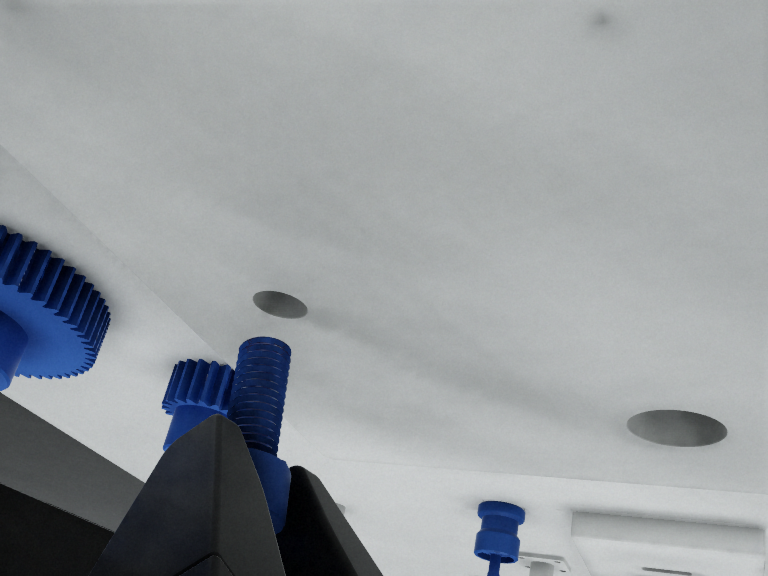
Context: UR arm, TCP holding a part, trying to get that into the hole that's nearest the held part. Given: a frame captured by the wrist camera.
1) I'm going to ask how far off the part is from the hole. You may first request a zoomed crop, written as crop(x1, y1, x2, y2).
crop(130, 240, 390, 500)
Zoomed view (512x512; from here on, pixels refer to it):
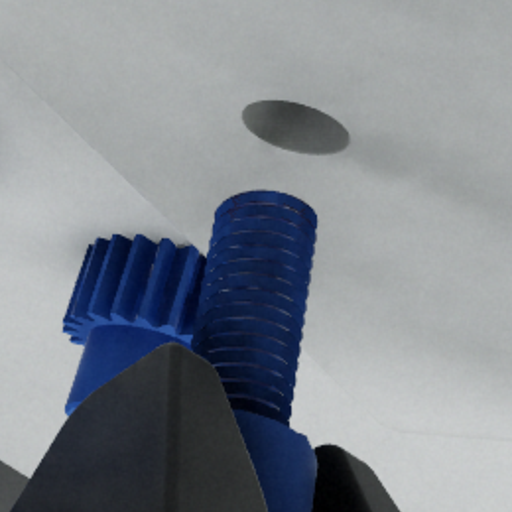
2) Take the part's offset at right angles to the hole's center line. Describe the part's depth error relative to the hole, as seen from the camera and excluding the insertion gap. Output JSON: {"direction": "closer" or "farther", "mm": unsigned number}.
{"direction": "closer", "mm": 2.9}
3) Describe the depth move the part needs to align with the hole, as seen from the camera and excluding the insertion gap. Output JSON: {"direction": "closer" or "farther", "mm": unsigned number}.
{"direction": "farther", "mm": 2.9}
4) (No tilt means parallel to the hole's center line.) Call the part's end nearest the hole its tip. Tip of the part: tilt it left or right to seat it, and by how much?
Right by 5.5°
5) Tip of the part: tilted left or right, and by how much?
Left by 5.5°
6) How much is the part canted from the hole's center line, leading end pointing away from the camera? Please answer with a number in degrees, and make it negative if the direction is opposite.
+12.5
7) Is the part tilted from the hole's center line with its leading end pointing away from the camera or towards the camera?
Away
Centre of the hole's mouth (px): (295, 129)
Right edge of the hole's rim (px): (348, 144)
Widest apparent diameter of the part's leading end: 103 px
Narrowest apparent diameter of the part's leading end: 59 px
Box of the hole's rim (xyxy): [242, 102, 348, 155]
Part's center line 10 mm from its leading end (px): (249, 327)
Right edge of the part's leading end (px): (318, 228)
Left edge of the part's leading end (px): (214, 209)
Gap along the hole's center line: 9.6 mm
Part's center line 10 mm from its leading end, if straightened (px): (233, 336)
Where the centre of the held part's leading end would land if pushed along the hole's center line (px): (297, 113)
